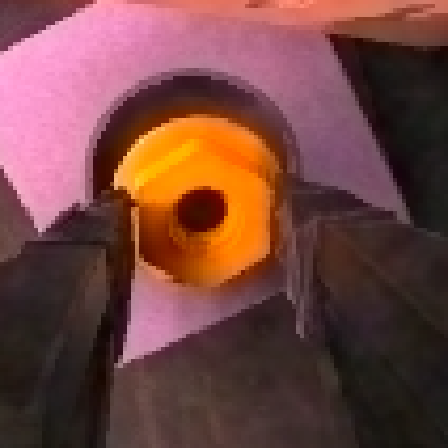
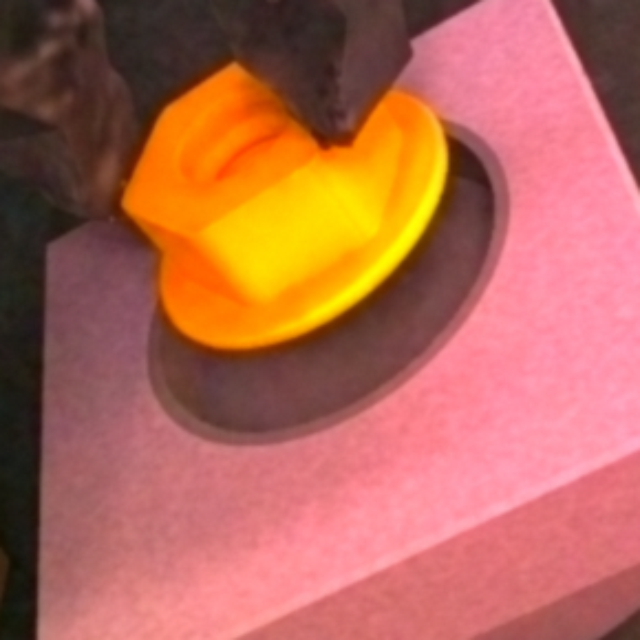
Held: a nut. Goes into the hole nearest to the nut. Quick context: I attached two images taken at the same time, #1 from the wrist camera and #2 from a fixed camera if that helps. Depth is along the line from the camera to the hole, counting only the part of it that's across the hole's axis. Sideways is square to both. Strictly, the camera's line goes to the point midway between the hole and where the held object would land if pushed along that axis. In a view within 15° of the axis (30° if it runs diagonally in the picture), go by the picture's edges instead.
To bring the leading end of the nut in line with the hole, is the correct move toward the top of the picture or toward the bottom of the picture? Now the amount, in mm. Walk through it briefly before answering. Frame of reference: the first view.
Leading end at [199, 202], hole at [193, 178]
Gap along the axis ≈ 3.2 mm
Pushed straight in, it lands at [199, 197]
Its miss has a component of 19.7 px toward the bottom of the picture
Scale that way ≈ 4.9 px/mm
Offset = 19.7 / 4.9 = 4.0 mm
So: 4.0 mm up

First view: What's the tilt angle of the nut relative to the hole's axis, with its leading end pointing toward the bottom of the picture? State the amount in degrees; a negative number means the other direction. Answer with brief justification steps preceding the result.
Leading end at [199, 202]
10 mm back along its center line: [203, 217]
If it were straight, that would be at [202, 216]
The difference has a component of 0.9 px toward the bottom of the picture
At about 5.23 px/mm, that's 0.9 / 5.23 = 0.2 mm
Its back end leans asin(0.2 / 10) = 1° that way, so its leading end points toward the top of the picture
So: -1

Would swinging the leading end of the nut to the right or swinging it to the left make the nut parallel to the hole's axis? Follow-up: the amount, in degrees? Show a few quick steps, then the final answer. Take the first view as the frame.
Leading end at [199, 202]
10 mm back along its center line: [203, 217]
If it were straight, that would be at [202, 216]
The difference has a component of 1.1 px to the right
At about 5.46 px/mm, that's 1.1 / 5.46 = 0.2 mm
Its back end leans asin(0.2 / 10) = 1° that way, so its leading end points to the left
So: 1 deg right
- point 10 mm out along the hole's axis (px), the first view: [195, 191]
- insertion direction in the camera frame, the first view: [0.01, -0.18, 0.98]
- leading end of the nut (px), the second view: [305, 221]
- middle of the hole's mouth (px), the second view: [319, 269]
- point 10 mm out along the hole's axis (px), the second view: [266, 204]
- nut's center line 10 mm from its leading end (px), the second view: [249, 152]
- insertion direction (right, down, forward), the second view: [0.41, 0.51, 0.76]
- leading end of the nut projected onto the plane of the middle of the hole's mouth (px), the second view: [321, 241]
